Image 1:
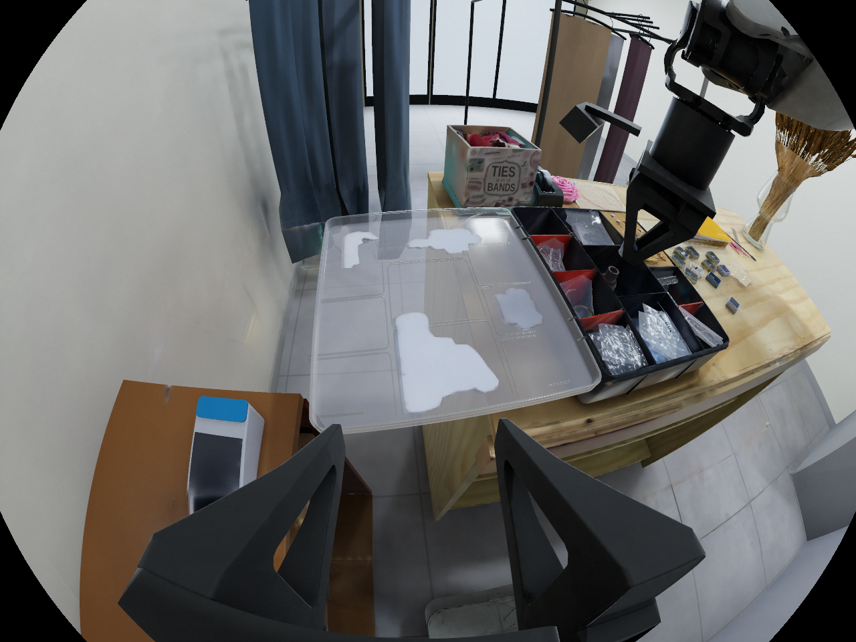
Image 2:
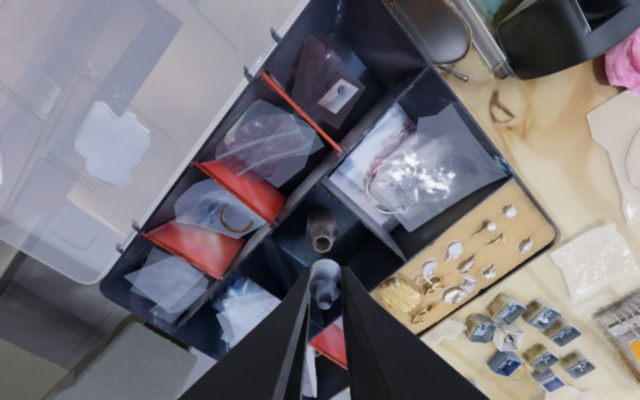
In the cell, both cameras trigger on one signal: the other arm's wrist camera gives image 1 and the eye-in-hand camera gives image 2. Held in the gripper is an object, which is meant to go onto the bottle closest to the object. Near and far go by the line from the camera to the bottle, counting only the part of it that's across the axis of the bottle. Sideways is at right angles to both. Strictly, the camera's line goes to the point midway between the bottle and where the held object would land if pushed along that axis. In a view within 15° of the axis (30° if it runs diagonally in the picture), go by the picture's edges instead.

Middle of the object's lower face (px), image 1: [625, 254]
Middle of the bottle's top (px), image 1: [613, 270]
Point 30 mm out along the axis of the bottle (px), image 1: [625, 247]
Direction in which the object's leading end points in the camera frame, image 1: [0.02, 0.60, 0.80]
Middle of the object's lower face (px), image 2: [326, 272]
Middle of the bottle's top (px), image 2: [322, 243]
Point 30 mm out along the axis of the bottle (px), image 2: [323, 276]
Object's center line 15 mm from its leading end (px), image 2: [325, 293]
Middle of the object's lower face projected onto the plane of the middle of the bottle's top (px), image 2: [324, 249]
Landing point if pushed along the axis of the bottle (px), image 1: [617, 271]
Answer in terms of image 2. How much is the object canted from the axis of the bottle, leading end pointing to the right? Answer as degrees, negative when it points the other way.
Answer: 4
